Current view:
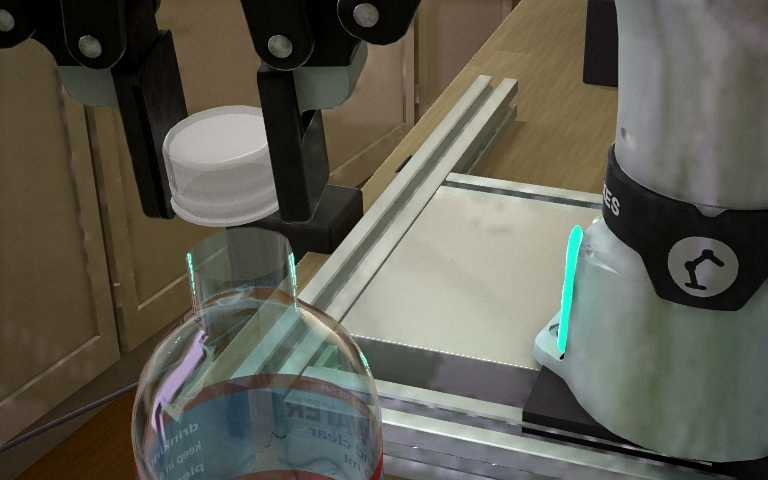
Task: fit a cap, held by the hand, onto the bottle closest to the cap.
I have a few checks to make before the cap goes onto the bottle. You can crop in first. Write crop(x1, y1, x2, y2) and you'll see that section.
crop(110, 110, 370, 370)
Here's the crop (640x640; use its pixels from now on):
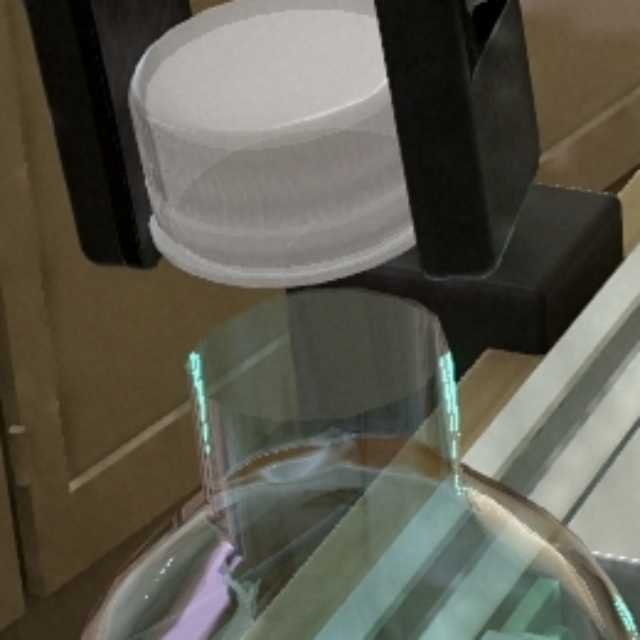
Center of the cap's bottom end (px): [305, 198]
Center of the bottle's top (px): [319, 351]
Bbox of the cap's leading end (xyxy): [151, 116, 459, 288]
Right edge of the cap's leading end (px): [459, 172]
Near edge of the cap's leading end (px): [315, 284]
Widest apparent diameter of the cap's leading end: 313 px
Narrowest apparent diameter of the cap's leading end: 164 px
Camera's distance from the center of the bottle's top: 27.9 cm
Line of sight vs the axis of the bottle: 60.0 deg
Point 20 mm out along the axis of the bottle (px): [299, 161]
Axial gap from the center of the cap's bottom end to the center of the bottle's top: 16 mm
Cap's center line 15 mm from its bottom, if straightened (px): [289, 48]
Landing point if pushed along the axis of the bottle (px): [320, 352]
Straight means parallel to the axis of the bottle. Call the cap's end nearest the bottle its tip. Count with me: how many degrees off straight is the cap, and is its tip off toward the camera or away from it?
4.8 degrees, away from the camera.
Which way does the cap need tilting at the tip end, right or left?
Left
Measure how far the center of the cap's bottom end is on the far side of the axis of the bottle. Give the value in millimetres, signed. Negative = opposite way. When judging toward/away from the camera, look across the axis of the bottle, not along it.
0
